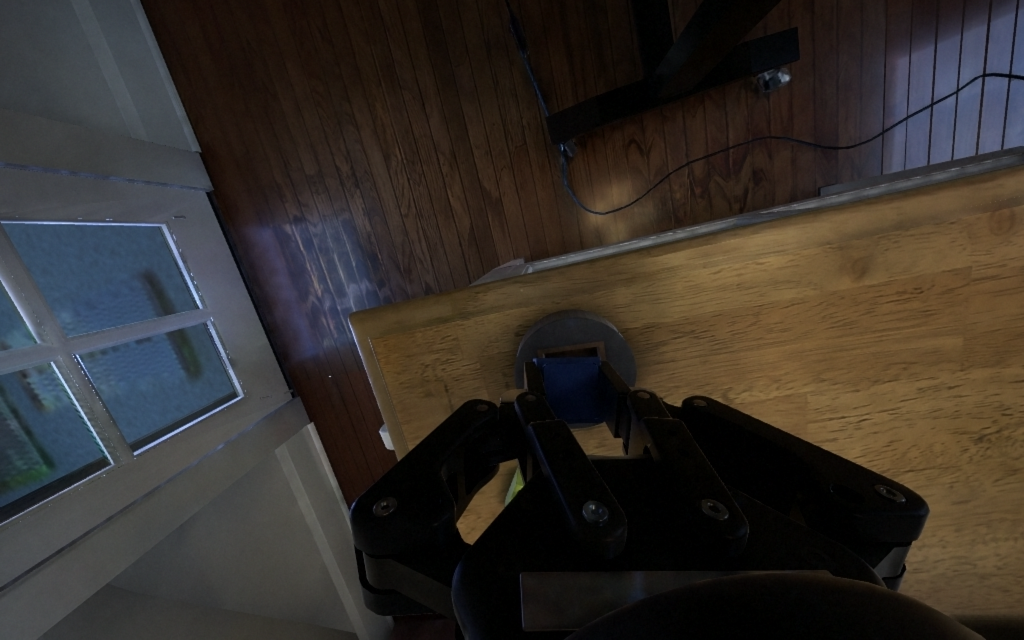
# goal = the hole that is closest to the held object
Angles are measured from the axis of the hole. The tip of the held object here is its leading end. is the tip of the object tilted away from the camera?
yes
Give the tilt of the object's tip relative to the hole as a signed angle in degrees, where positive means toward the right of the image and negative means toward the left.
-10°
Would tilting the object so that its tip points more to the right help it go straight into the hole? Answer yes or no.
yes
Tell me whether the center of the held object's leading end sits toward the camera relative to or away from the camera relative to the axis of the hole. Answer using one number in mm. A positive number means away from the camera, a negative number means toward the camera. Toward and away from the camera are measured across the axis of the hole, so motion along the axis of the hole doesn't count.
-3.4
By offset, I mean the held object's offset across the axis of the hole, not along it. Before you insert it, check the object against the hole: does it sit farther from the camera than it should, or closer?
Closer
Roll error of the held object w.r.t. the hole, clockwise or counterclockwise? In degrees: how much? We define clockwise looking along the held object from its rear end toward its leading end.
8° clockwise
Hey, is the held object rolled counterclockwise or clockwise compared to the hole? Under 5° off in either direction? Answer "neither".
Clockwise
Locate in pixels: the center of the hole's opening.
(574, 376)
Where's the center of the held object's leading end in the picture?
(562, 386)
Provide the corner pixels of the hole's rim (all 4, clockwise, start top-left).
(542, 353), (599, 346), (605, 397), (550, 403)
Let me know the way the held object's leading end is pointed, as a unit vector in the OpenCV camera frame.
[-0.02, 0.12, 0.99]
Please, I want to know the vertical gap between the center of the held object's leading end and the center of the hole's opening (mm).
19.1
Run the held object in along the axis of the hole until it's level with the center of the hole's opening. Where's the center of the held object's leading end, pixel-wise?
(561, 372)
